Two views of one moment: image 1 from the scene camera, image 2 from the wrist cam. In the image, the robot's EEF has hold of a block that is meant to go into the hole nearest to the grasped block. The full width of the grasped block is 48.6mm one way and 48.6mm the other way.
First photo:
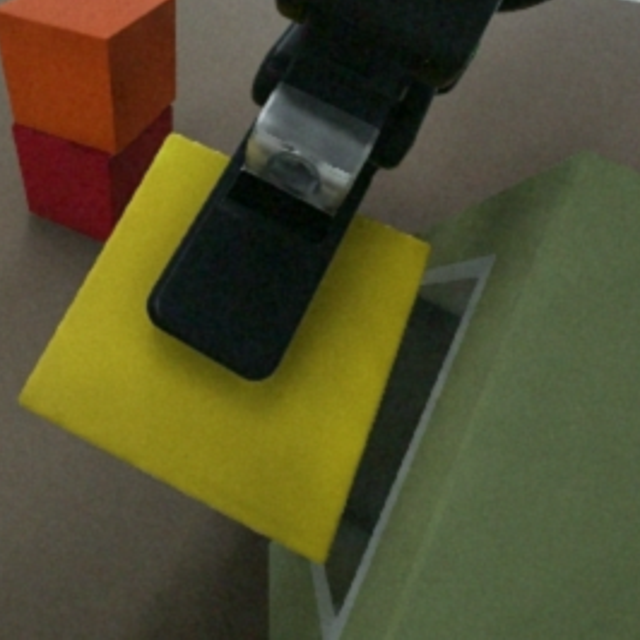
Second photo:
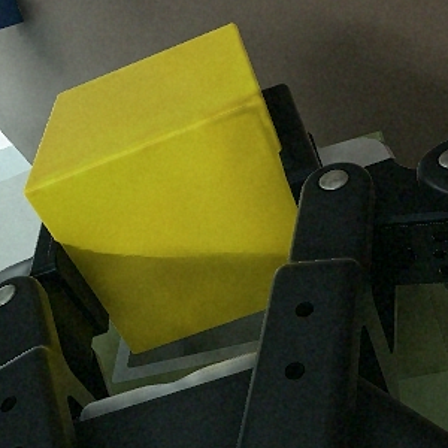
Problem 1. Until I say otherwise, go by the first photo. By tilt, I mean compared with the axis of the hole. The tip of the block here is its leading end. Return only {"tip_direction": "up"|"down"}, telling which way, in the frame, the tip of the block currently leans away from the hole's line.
{"tip_direction": "up"}
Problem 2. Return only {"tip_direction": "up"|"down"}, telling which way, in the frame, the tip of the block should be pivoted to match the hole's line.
{"tip_direction": "down"}
